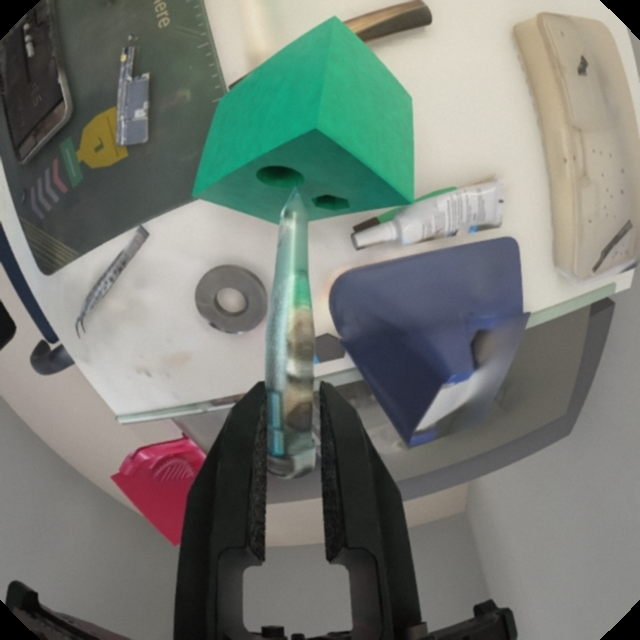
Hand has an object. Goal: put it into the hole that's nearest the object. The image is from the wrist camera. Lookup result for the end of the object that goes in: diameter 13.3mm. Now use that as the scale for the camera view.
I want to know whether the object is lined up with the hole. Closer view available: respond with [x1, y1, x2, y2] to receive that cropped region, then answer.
[200, 120, 450, 370]
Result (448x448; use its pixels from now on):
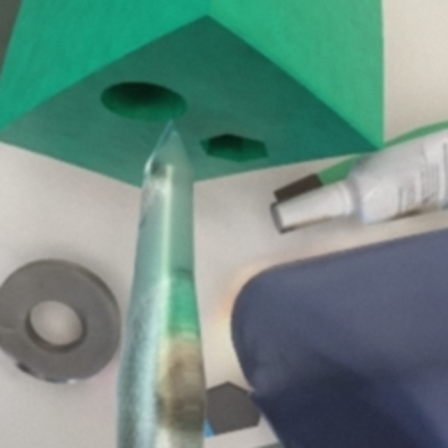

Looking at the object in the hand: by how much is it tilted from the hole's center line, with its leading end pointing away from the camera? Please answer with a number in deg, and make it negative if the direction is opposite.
-6

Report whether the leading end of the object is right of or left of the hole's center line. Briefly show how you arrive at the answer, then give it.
Leading end at [171, 118], hole at [143, 103]
Gap along the axis ≈ 2.5 mm
Pushed straight in, it lands at [173, 105]
Its miss has a component of 29.7 px right
Scale that way ≈ 5.96 px/mm
Offset = 29.7 / 5.96 = 5.0 mm
Final answer: Right
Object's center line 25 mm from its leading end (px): [164, 265]
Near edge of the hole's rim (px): [145, 82]
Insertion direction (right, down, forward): [0.10, -0.99, -0.01]
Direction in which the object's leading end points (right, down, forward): [0.04, -0.99, -0.12]
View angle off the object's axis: 71°
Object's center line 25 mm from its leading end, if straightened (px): [152, 263]
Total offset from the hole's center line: 5.0 mm
